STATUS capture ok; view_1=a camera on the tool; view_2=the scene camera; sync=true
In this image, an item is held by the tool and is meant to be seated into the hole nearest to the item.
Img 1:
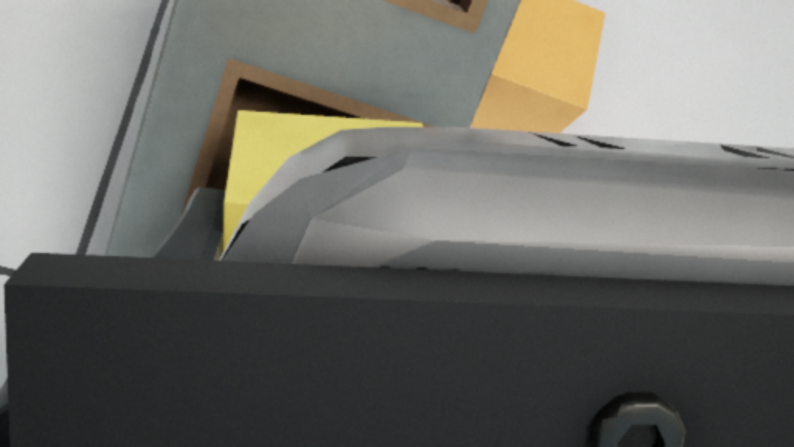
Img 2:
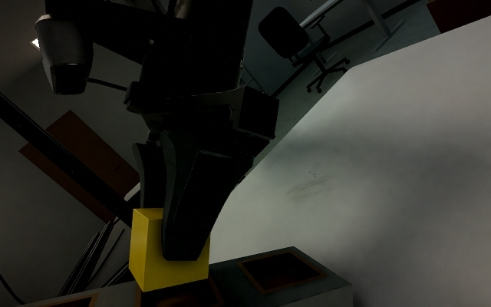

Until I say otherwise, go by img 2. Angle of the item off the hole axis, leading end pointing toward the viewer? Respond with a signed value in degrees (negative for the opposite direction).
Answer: 3
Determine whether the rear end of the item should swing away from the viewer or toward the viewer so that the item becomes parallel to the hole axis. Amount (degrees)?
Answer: Toward, 3°
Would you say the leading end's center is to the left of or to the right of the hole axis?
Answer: Left
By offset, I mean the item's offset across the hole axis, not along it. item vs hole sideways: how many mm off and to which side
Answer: 5 mm, left
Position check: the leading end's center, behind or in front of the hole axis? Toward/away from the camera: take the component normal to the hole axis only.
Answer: Behind
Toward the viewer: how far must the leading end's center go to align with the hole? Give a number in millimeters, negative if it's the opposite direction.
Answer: 3
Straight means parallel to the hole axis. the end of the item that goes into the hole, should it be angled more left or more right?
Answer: right
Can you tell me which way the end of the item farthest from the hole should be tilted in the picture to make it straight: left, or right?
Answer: Left
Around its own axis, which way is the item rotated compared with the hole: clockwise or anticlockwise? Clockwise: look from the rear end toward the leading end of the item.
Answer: Anticlockwise
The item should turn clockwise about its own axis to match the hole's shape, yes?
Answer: Yes
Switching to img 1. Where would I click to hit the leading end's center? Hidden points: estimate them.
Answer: x=324, y=197
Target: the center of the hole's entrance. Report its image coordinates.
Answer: x=301, y=193
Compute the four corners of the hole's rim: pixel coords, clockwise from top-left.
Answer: x=238, y=77, x=419, y=136, x=357, y=297, x=186, y=248
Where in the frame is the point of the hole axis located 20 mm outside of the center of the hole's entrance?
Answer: x=301, y=224
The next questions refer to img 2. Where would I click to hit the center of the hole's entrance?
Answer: x=177, y=293
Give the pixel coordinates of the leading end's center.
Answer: x=167, y=273
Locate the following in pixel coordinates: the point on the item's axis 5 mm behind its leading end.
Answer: x=167, y=265
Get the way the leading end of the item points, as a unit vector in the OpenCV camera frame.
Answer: [-0.06, 1.00, -0.06]
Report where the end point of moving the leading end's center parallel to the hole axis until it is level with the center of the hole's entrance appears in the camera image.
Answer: x=168, y=292
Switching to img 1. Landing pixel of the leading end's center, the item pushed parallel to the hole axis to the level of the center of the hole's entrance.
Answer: x=323, y=178
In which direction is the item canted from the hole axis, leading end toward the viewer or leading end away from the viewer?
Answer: Toward
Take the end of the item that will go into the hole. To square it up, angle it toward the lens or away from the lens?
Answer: Away from the lens
